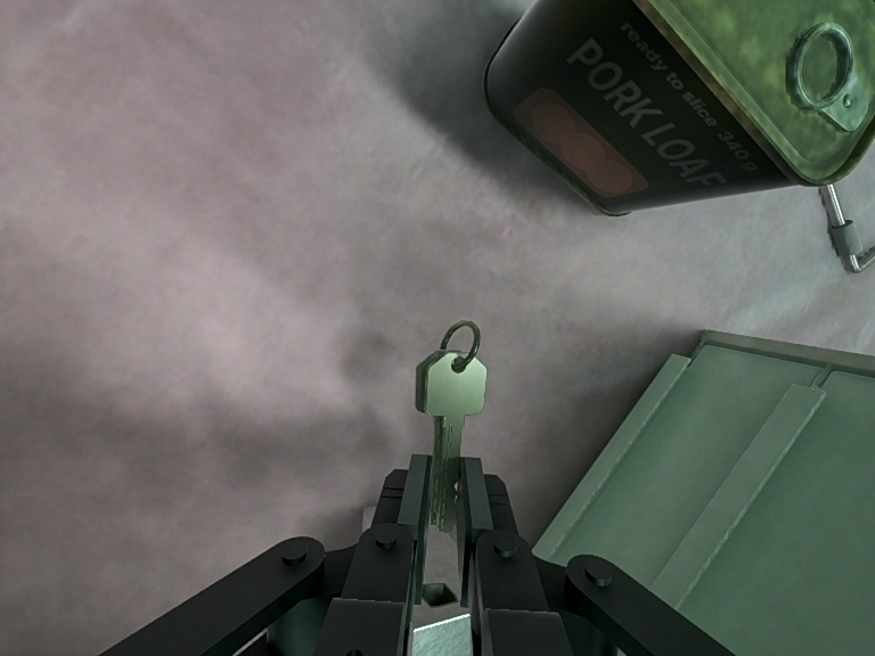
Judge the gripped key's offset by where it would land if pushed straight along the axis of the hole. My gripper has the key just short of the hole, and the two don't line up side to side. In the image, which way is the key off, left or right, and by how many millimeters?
Left, 0.7 mm

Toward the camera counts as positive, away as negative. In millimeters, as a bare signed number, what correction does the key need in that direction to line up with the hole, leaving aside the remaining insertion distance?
4.6

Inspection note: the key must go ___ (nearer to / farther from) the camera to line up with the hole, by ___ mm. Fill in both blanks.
Nearer to, 4.6 mm

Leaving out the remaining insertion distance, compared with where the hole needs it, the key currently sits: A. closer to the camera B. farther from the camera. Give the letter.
B
